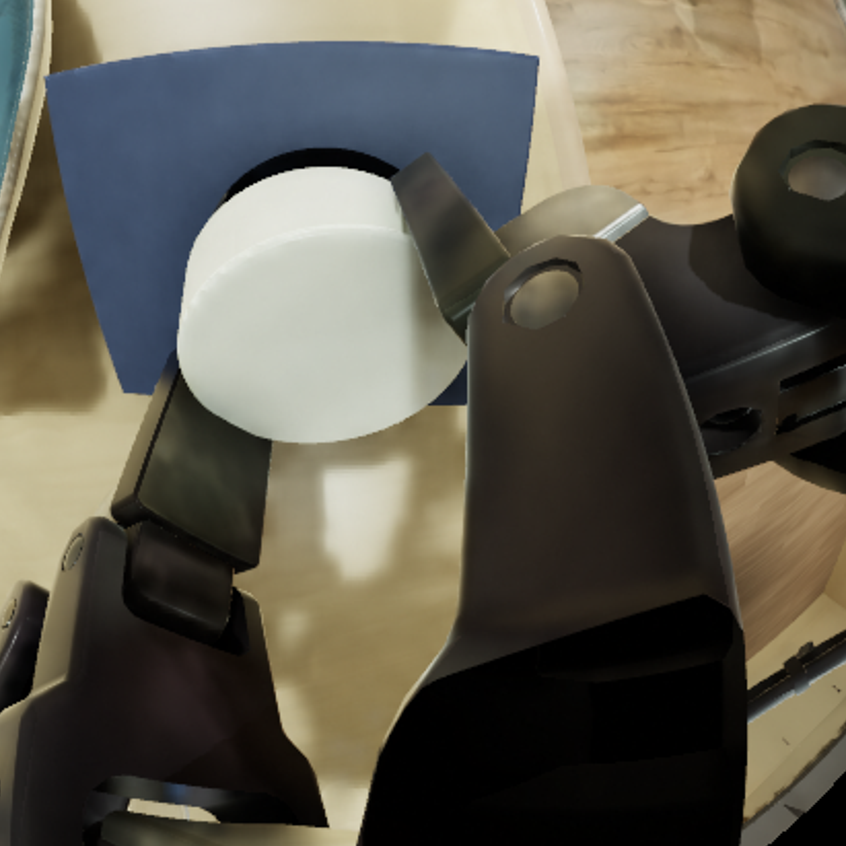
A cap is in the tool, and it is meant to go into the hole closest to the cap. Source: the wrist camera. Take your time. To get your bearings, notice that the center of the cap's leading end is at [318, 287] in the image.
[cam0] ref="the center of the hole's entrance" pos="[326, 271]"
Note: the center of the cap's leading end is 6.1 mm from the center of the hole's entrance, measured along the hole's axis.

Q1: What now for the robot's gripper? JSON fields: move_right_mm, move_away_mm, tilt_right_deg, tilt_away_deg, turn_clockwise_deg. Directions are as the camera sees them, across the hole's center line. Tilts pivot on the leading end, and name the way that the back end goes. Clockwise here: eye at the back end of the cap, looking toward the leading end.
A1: {"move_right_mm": 0.9, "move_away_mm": 0.1, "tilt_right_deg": -12, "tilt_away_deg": -7, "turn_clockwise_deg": 0}
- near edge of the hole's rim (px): [343, 148]
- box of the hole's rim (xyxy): [203, 147, 451, 369]
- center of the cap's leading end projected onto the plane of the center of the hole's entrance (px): [320, 270]
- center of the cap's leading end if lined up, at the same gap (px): [323, 288]
